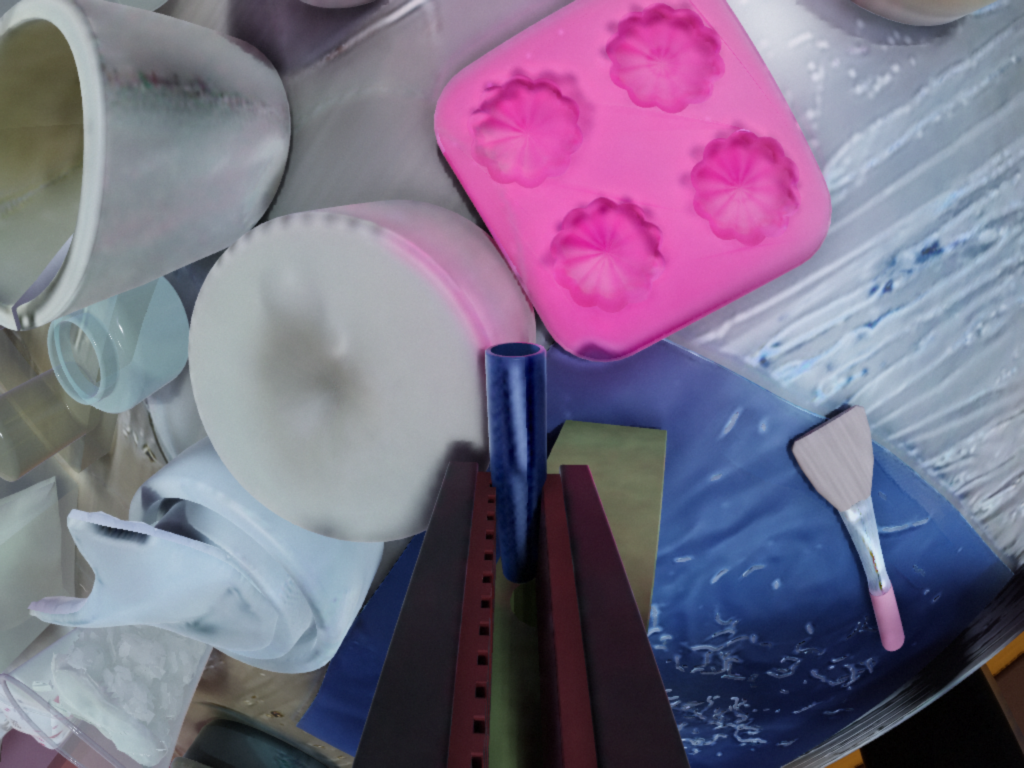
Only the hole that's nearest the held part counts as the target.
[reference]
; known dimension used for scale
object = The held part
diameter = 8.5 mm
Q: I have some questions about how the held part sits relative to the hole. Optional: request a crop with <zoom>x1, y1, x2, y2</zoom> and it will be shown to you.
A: <zoom>400, 390, 690, 680</zoom>
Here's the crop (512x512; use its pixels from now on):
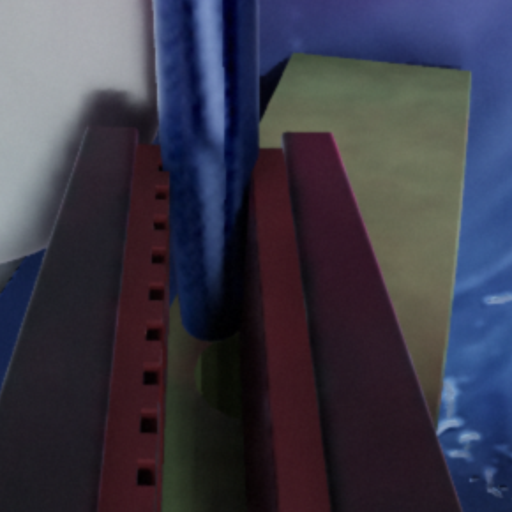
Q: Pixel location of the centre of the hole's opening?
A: (261, 373)
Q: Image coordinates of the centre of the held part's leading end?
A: (213, 327)
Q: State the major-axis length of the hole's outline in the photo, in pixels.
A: 133 px
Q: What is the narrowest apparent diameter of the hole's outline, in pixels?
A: 92 px
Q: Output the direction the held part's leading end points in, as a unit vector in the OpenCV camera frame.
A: [0.03, 0.94, 0.33]
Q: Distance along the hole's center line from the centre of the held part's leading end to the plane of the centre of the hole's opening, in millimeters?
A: 4.5 mm
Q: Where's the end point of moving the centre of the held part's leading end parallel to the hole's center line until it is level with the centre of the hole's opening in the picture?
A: (214, 360)
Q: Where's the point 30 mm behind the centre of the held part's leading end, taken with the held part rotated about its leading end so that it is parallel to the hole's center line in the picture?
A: (210, 53)
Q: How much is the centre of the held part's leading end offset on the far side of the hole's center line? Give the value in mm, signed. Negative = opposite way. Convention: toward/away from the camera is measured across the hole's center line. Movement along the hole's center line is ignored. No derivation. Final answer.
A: 1.9
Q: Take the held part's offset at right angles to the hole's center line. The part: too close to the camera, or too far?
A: Too far
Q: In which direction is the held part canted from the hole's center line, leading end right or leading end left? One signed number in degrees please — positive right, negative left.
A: 1
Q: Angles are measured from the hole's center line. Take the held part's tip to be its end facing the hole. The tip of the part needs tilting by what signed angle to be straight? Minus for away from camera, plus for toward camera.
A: -3°
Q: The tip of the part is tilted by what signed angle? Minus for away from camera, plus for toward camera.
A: +3°
